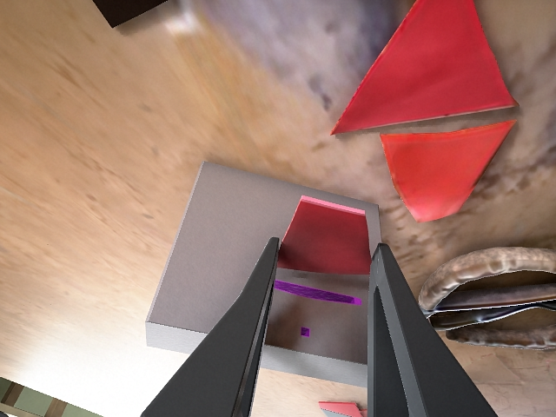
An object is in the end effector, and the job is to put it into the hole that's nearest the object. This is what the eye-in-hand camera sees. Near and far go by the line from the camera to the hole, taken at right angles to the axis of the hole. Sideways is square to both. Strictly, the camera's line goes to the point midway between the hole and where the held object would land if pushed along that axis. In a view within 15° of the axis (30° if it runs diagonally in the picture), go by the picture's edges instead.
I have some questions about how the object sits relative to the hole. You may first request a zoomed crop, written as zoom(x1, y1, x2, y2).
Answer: zoom(210, 160, 440, 390)
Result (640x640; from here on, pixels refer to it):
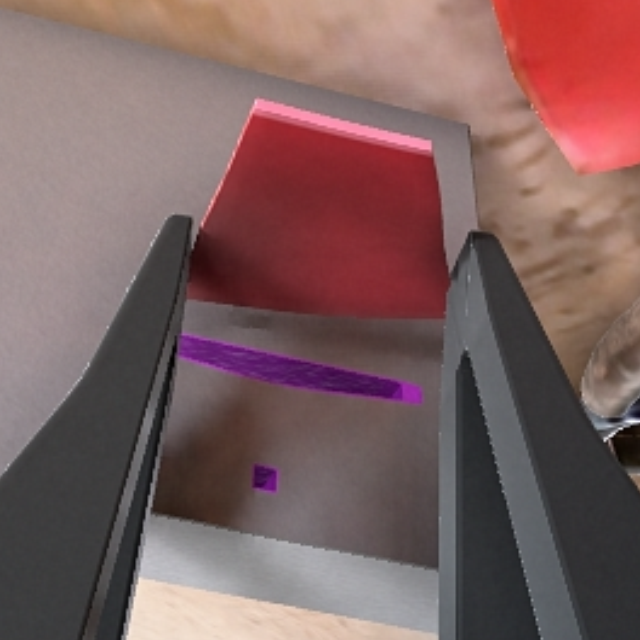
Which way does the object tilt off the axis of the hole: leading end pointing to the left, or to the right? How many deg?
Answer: 10 degrees right
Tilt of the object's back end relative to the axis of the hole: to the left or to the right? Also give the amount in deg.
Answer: 10 degrees left
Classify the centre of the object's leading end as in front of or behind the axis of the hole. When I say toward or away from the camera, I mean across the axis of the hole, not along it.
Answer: Behind
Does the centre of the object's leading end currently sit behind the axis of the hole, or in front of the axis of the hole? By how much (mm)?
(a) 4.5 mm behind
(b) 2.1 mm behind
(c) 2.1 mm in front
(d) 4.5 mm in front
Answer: a
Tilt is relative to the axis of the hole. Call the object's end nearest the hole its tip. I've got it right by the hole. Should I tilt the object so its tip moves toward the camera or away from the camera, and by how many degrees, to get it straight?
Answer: Tip toward the camera, 15°
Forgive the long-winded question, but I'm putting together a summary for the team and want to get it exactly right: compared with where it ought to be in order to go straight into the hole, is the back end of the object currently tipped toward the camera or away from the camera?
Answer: Toward
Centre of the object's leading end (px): (311, 308)
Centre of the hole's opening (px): (271, 367)
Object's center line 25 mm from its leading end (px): (320, 230)
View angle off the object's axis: 24 degrees
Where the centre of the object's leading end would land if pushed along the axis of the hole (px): (285, 348)
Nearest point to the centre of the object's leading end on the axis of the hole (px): (296, 328)
